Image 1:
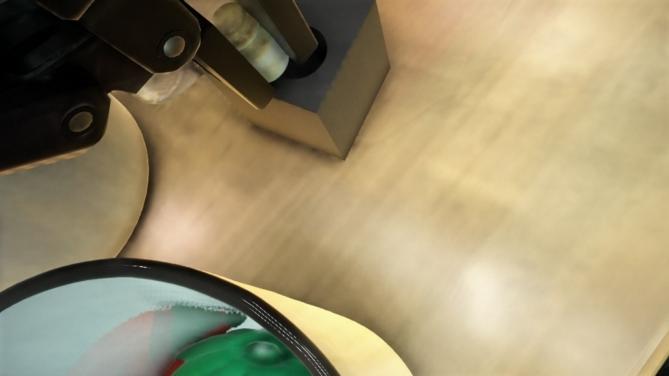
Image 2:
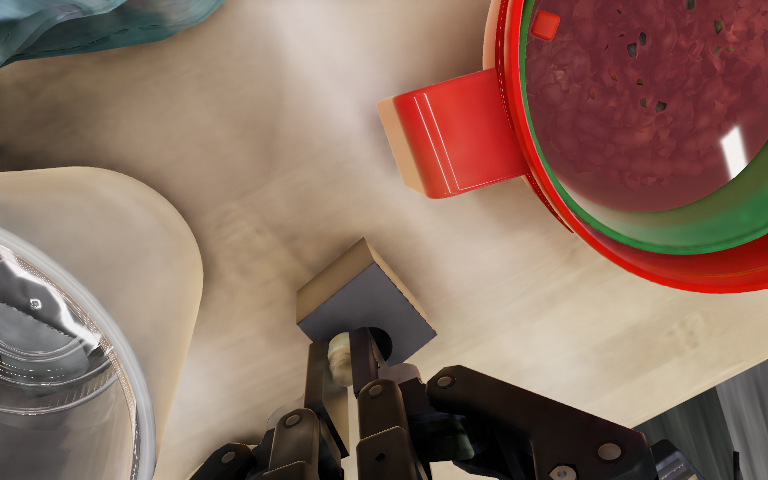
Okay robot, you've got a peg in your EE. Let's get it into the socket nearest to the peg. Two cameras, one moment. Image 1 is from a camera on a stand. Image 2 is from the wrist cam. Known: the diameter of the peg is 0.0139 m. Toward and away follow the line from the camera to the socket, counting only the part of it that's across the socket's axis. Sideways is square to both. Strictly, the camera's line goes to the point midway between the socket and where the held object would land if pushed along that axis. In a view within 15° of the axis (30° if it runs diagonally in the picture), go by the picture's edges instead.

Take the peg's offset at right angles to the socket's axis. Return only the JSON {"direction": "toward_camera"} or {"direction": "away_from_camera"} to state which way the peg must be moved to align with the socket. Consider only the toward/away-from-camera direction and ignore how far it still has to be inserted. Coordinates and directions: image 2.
{"direction": "away_from_camera"}

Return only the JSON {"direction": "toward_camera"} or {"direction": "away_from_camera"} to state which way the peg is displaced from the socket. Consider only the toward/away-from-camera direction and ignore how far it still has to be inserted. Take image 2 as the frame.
{"direction": "toward_camera"}

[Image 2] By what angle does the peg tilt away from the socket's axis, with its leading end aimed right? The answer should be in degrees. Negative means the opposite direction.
5.9

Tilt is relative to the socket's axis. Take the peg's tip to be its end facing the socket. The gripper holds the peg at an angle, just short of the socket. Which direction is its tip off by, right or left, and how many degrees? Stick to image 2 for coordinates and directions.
Right, 5.9 degrees

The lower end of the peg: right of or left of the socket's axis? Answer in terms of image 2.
left

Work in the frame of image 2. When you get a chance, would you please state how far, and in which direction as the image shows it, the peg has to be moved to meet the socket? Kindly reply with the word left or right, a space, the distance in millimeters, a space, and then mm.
right 8.1 mm

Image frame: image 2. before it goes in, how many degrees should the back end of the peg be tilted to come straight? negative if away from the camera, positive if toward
-2.3°

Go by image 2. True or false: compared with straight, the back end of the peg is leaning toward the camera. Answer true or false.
true

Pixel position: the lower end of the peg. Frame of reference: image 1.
(267, 61)

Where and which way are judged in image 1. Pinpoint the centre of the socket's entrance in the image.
(297, 51)

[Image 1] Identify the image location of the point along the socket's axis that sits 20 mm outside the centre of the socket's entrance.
(273, 4)

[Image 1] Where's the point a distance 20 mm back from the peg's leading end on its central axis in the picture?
(228, 19)

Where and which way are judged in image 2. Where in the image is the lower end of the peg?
(347, 349)

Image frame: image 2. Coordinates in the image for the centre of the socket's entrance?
(370, 347)

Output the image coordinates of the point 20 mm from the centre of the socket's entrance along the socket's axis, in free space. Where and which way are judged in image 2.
(377, 373)

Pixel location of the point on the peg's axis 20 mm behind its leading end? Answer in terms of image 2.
(345, 374)

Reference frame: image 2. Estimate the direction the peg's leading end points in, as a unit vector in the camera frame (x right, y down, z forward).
[-0.03, -0.22, 0.97]

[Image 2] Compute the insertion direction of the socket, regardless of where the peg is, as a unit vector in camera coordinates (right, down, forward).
[-0.14, -0.24, 0.96]

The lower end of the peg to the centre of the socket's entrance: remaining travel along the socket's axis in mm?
1.6 mm

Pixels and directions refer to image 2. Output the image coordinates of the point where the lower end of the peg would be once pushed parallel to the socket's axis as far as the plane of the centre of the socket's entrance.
(347, 347)

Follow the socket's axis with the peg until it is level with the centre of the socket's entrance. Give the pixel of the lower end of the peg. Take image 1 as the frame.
(269, 64)

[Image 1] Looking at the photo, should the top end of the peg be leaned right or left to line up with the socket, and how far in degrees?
Right, 6.1°

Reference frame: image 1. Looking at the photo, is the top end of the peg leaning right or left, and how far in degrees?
Left, 6.1°
